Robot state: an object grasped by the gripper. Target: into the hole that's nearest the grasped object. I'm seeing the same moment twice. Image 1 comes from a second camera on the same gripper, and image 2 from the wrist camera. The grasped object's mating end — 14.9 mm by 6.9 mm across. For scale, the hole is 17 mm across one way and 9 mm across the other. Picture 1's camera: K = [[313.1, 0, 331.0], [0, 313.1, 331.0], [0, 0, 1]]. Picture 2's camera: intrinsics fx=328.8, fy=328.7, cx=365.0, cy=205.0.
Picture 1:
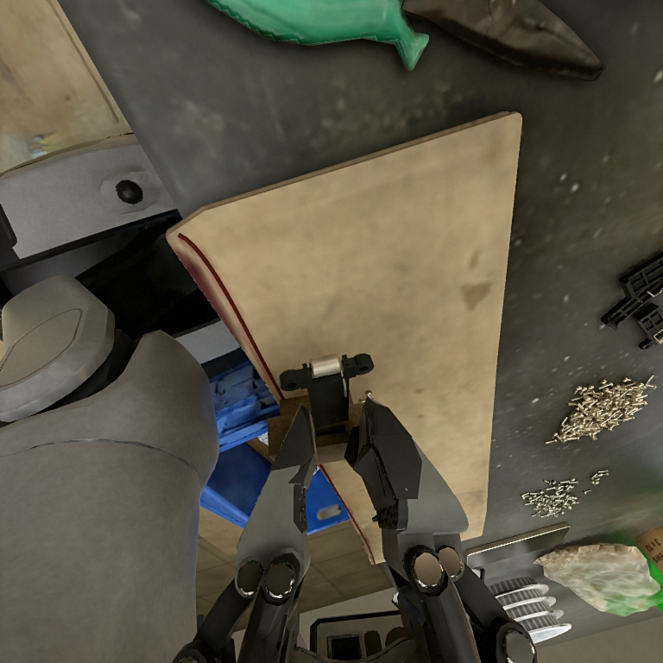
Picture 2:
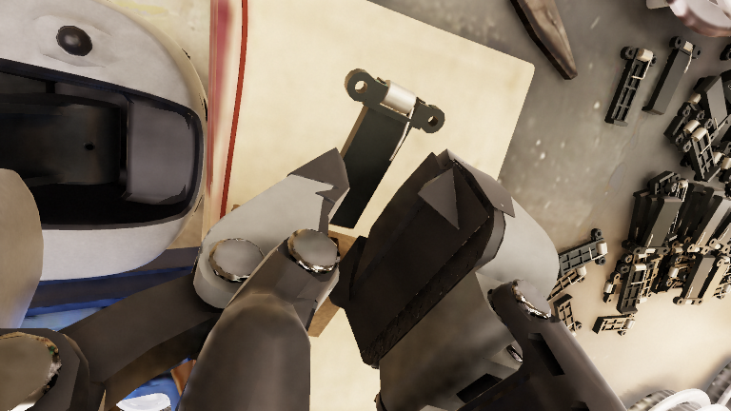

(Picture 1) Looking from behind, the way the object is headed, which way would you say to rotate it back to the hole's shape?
Clockwise.
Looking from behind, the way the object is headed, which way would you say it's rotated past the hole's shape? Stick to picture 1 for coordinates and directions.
Counterclockwise.
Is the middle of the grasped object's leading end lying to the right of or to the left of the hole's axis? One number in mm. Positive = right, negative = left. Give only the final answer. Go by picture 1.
0.3
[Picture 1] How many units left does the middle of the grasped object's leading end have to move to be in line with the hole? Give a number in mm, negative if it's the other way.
0.3
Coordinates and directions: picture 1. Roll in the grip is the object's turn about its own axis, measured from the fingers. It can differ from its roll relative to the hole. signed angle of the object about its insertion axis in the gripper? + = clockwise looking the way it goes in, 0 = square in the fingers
-9.9°
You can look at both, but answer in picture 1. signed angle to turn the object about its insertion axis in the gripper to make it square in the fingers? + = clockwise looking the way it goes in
+9.9°
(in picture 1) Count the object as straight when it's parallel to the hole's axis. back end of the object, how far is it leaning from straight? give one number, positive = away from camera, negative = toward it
+5.4°
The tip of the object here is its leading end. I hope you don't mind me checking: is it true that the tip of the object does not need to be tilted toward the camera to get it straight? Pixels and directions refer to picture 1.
Yes
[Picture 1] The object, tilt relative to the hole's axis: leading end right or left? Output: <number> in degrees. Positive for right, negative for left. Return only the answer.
0.1
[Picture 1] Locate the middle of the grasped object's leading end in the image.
[330, 418]
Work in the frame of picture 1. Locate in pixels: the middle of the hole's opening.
[330, 424]
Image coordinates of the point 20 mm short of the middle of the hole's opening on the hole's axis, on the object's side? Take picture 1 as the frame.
[328, 411]
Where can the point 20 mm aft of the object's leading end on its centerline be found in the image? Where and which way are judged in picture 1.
[328, 398]
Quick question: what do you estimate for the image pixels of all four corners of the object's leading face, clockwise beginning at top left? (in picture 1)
[312, 414], [344, 407], [348, 421], [315, 429]
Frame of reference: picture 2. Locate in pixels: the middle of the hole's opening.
[317, 241]
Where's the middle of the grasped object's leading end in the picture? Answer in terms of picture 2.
[329, 221]
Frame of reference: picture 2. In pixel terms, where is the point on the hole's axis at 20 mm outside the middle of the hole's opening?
[341, 199]
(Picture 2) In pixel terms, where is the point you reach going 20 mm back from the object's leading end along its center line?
[356, 172]
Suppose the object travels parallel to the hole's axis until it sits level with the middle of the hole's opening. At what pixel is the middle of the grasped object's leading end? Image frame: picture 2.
[318, 241]
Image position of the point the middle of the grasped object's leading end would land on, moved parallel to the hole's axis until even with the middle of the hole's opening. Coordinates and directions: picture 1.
[330, 424]
